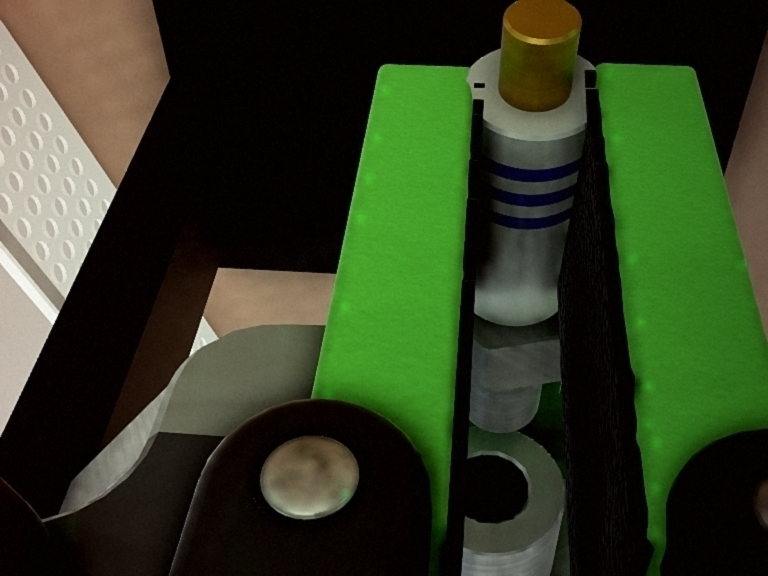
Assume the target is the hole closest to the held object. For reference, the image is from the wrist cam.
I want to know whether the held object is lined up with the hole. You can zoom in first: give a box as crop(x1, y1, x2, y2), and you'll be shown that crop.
crop(270, 146, 700, 576)
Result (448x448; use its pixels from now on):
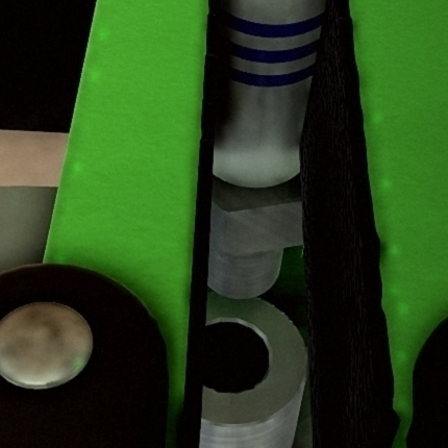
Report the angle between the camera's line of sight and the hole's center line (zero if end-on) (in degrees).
33°
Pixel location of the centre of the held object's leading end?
[238, 264]
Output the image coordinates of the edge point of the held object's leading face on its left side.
[197, 259]
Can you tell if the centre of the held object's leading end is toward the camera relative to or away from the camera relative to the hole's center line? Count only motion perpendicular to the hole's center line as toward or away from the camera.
away
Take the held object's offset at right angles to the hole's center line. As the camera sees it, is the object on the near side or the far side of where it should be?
the far side
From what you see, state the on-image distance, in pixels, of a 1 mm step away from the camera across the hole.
6.7
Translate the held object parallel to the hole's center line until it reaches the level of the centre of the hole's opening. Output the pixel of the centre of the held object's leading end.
[233, 324]
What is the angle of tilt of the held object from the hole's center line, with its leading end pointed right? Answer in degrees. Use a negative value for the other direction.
-1
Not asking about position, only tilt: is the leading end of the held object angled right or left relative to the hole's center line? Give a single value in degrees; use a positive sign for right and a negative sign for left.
-1
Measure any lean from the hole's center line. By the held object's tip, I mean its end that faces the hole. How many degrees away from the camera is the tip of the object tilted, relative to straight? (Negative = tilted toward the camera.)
8°
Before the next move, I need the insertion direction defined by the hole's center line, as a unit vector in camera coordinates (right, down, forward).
[0.03, 0.71, 0.70]
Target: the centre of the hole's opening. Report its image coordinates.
[228, 354]
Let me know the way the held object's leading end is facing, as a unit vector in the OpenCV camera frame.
[0.04, 0.60, 0.80]
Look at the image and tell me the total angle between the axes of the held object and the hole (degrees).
8°
